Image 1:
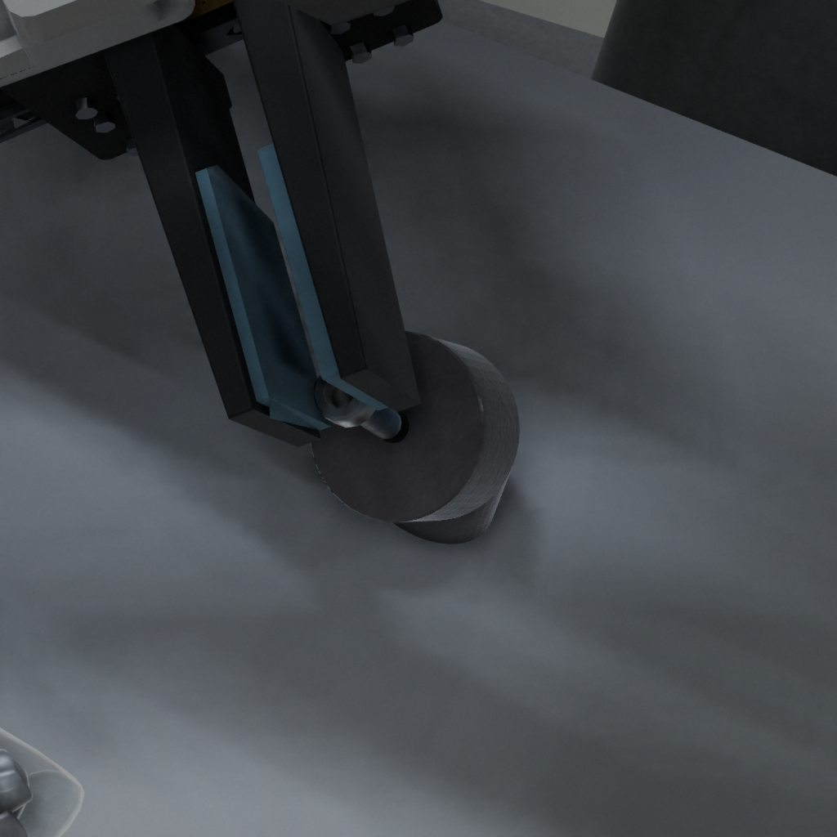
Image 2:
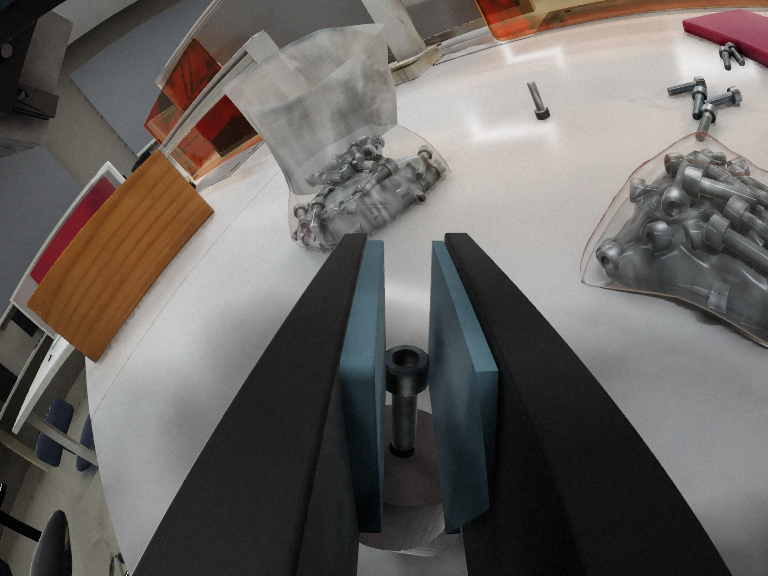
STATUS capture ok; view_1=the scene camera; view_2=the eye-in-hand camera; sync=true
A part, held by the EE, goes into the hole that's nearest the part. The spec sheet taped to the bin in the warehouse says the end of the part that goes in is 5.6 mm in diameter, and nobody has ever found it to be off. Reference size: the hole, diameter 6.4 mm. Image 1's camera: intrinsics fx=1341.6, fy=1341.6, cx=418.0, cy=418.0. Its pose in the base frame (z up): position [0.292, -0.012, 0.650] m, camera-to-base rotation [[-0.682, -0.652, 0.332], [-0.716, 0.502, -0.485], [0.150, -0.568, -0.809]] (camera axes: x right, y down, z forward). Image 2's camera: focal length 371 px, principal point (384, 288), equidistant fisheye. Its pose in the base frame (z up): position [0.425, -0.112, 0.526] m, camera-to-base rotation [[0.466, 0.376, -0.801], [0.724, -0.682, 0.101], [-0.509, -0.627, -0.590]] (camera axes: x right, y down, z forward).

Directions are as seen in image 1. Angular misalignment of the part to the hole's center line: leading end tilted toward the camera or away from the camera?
Away
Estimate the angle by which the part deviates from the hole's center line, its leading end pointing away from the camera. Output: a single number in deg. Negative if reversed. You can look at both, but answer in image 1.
6
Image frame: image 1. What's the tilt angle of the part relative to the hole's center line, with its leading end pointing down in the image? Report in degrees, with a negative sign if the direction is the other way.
10
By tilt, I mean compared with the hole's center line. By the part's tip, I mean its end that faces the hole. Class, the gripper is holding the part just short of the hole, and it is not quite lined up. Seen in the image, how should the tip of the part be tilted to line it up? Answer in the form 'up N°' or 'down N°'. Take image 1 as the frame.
up 10°
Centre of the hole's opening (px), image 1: (393, 426)
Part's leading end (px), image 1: (387, 424)
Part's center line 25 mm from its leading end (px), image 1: (341, 392)
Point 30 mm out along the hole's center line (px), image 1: (316, 417)
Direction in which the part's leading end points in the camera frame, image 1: [0.28, 0.21, 0.94]
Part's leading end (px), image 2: (403, 443)
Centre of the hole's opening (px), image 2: (401, 449)
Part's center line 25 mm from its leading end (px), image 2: (405, 361)
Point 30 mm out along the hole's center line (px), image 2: (427, 342)
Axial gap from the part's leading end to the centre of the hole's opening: 2.3 mm
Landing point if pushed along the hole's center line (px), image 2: (401, 449)
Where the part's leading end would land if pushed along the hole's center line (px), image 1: (392, 425)
